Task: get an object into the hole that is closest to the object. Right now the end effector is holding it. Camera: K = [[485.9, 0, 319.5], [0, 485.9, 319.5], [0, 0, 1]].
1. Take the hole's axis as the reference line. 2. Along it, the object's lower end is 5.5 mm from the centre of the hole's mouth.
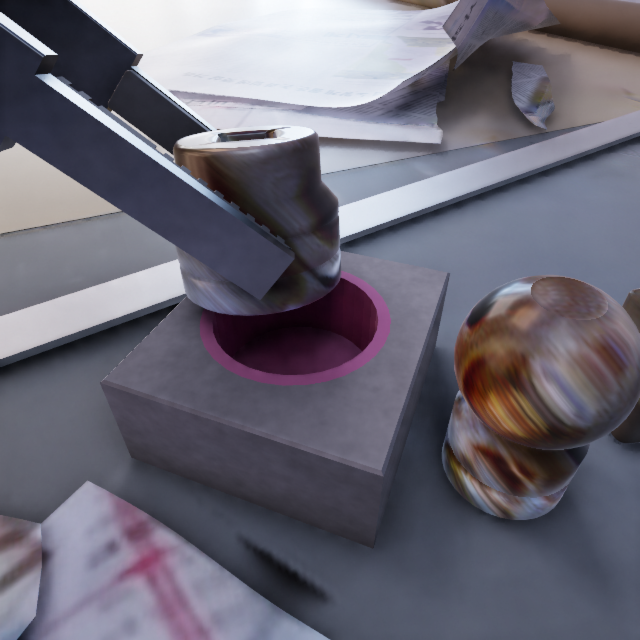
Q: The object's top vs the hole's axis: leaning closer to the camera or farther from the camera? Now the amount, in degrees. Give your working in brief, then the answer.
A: If it were straight, the object would be seen about 55° from end-on
It's seen about 66° from end-on
Its top leans 66 - 55 = 11° farther from the camera, so its leading end points closer to the camera
So: 11° farther

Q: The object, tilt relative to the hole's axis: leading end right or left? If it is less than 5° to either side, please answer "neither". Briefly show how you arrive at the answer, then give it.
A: Leading end at (264, 280)
30 mm back along its center line: (250, 169)
If it were straight, that would be at (254, 176)
The difference has a component of 4.7 px left
At about 4.14 px/mm, that's 4.7 / 4.14 = 1.1 mm
Its top leans asin(1.1 / 30) = 2° that way, so its leading end points right
So: neither

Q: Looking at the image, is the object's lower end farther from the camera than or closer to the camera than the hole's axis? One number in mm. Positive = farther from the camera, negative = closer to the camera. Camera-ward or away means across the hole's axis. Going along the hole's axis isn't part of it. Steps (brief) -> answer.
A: Leading end at (264, 280), hole at (295, 315)
Gap along the axis ≈ 5.5 mm
Pushed straight in, it lands at (265, 296)
Its miss has a component of 21.6 px farther from the camera
Scale that way ≈ 2.2 px/mm
Offset = 21.6 / 2.2 = 9.8 mm
So: 9.8
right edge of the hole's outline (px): (376, 310)
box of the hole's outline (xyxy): [212, 270, 377, 374]
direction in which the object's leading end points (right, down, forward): [0.06, 0.87, 0.49]
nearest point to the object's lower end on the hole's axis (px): (294, 299)
